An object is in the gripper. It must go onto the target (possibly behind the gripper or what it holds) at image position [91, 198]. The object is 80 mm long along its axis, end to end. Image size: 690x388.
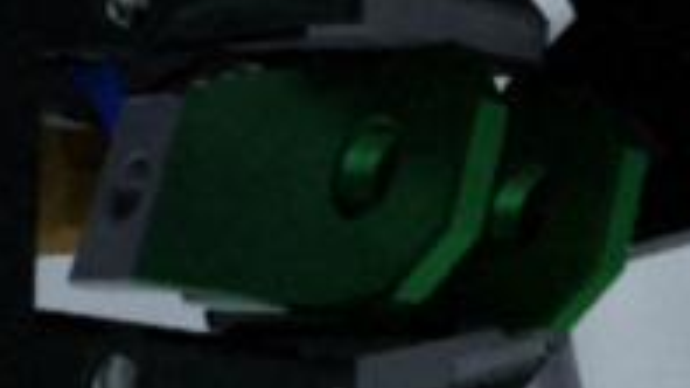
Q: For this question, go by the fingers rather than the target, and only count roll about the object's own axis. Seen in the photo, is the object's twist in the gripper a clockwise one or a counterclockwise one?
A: It's a clockwise twist.

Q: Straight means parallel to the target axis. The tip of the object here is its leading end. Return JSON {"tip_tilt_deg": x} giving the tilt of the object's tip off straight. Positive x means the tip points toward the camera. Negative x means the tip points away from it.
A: {"tip_tilt_deg": -18}

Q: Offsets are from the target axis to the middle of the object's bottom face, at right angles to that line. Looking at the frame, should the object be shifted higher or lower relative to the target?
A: Lower

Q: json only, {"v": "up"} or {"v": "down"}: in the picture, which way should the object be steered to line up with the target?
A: {"v": "down"}

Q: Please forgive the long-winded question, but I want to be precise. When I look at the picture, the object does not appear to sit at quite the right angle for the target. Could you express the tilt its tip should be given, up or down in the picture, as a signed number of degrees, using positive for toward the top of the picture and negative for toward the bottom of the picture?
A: +9°

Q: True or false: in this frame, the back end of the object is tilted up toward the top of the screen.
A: True

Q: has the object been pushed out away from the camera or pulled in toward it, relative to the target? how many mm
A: pushed out away from the camera, 5.4 mm
